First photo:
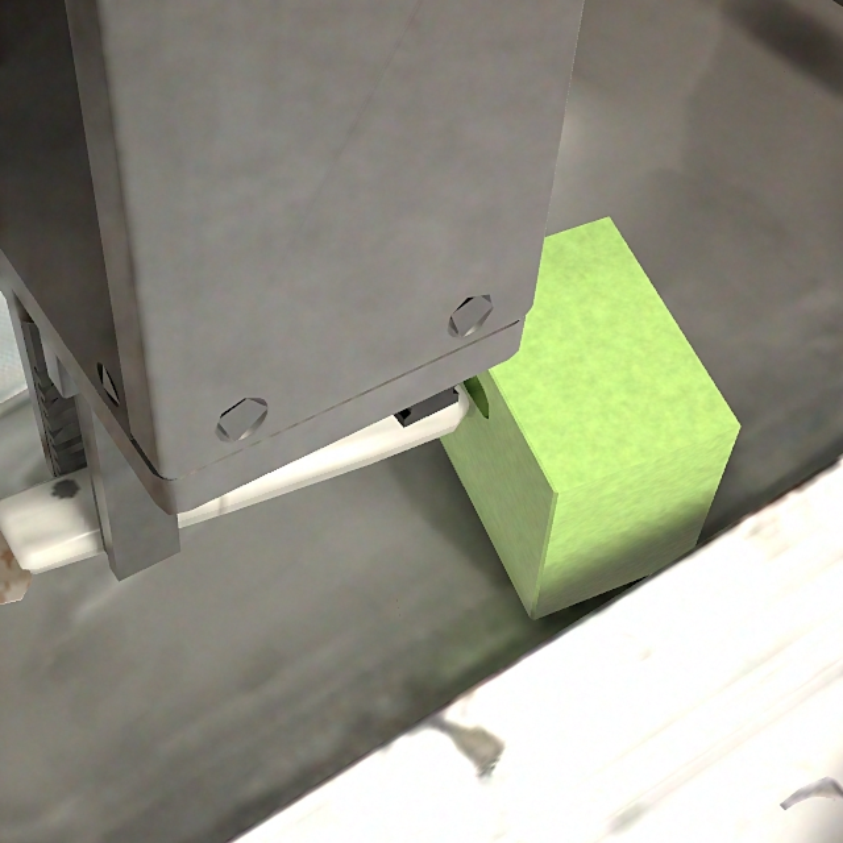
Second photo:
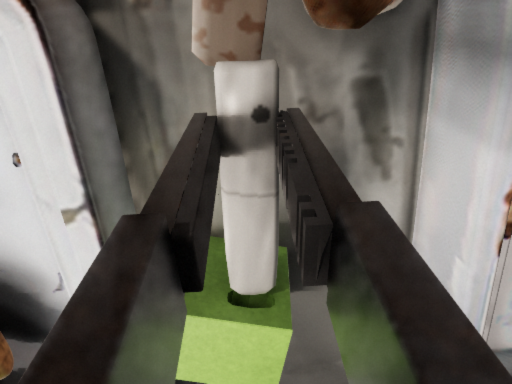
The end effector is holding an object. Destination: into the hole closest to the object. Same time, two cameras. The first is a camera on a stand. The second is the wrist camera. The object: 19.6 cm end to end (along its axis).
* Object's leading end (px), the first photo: [454, 385]
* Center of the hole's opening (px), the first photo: [468, 376]
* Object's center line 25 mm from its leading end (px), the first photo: [351, 419]
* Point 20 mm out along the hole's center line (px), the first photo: [379, 407]
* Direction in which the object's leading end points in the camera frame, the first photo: [0.83, -0.29, 0.47]
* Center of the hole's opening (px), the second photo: [251, 298]
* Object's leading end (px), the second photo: [253, 290]
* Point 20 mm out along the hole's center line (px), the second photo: [257, 262]
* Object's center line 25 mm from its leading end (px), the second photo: [252, 252]
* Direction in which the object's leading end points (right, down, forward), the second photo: [0.00, 0.78, 0.63]
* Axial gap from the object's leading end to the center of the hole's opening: 3.0 mm
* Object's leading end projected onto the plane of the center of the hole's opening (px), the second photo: [252, 295]
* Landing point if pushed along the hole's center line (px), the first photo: [467, 380]

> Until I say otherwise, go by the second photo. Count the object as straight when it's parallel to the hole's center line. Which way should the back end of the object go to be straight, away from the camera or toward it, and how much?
Away from the camera, 14 degrees.

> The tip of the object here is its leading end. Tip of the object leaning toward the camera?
No

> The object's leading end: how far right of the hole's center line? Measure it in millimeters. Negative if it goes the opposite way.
+0.1

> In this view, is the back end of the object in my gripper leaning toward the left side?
Yes

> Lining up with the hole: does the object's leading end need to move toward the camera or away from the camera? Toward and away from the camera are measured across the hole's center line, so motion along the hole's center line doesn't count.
Toward

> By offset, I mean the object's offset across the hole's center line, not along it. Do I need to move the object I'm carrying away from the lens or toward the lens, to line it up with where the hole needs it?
I need to move it toward the lens.

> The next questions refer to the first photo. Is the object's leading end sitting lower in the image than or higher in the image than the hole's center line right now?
Lower

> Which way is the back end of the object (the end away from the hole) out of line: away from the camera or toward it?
Toward it
